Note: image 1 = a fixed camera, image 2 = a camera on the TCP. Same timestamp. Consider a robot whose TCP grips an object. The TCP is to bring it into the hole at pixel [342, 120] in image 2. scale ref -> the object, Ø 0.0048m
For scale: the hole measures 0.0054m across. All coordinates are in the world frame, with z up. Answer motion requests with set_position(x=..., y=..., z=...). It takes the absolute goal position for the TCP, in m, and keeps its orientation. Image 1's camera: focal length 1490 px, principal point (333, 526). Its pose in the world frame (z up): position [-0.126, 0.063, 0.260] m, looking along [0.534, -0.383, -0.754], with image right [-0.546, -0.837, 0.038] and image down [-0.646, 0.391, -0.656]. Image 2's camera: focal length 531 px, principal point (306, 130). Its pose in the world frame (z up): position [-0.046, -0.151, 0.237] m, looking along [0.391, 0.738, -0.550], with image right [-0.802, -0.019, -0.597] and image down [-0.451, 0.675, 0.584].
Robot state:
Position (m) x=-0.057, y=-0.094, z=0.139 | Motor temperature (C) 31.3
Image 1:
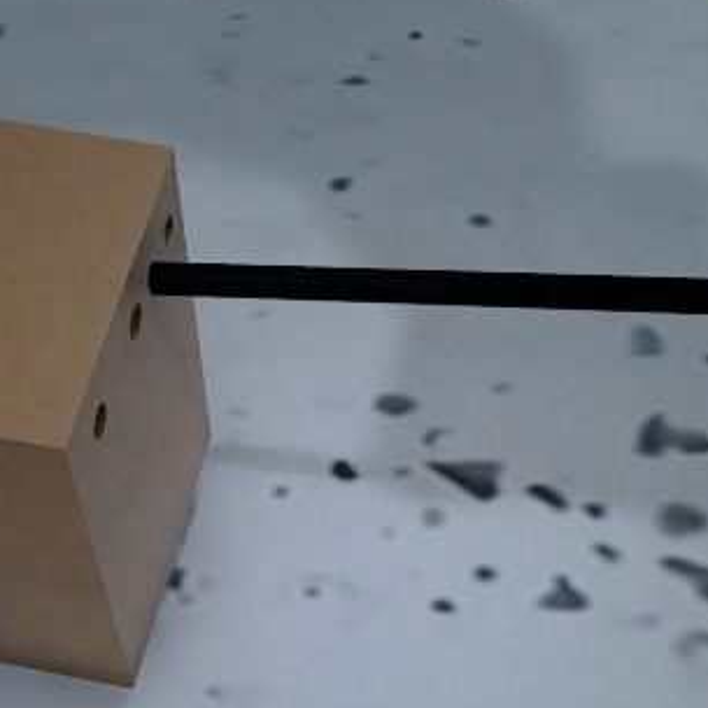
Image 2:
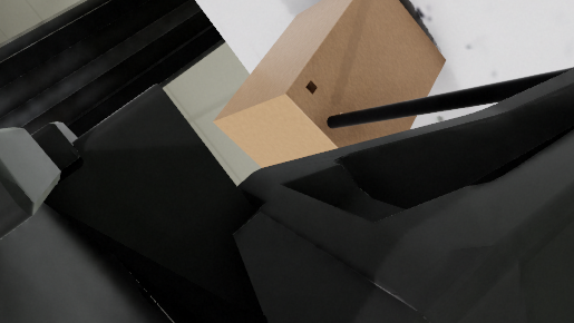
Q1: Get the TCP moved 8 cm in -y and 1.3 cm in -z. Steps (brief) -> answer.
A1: Now at x=-0.057, y=-0.094, z=0.139
Move by x=0.000, y=-0.080, z=-0.013
x: -0.057 + 0.000 = -0.057
y: -0.094 - 0.080 = -0.174
z: 0.139 - 0.013 = 0.126
=> set_position(x=-0.057, y=-0.174, z=0.126)
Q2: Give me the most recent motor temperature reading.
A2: 31.3 C
